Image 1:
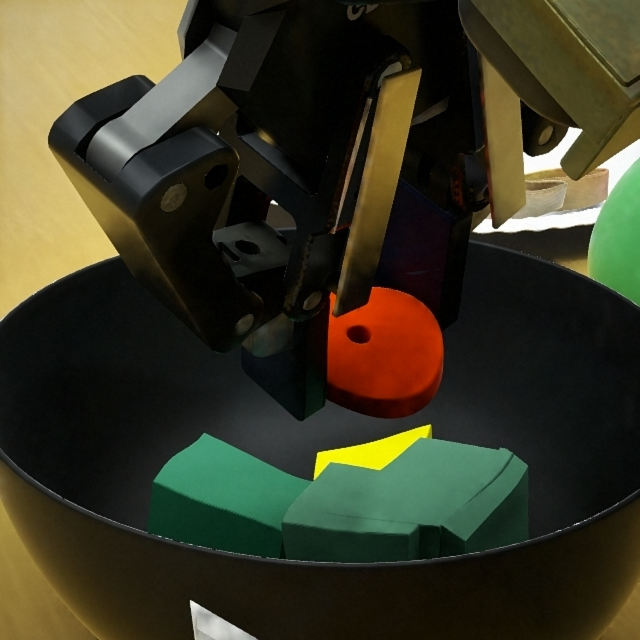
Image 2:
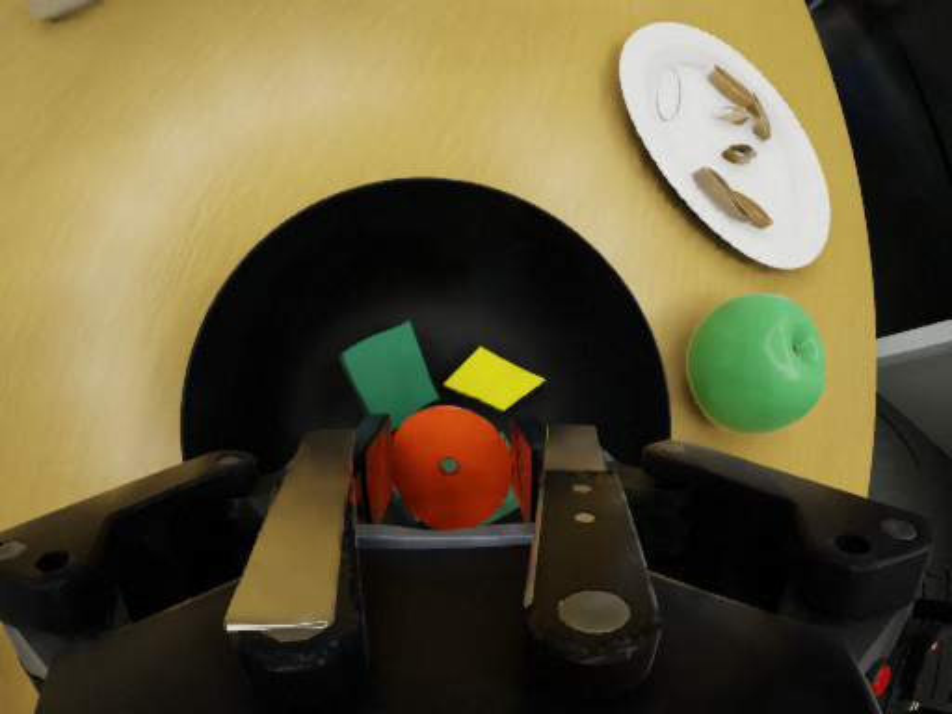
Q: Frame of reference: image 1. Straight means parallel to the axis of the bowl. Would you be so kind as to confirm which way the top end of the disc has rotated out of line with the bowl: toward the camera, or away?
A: Toward
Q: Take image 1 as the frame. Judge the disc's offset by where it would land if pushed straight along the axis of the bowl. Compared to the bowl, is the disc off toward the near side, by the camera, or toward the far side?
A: Toward the near side, 11.9 mm.
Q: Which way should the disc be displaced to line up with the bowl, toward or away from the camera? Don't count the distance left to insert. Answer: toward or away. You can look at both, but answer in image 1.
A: away
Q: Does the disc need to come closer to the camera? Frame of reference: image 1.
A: No.
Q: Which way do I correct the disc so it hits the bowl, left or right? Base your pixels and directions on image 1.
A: left
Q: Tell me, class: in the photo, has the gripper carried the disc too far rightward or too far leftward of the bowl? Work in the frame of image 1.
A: It has carried it too far rightward.
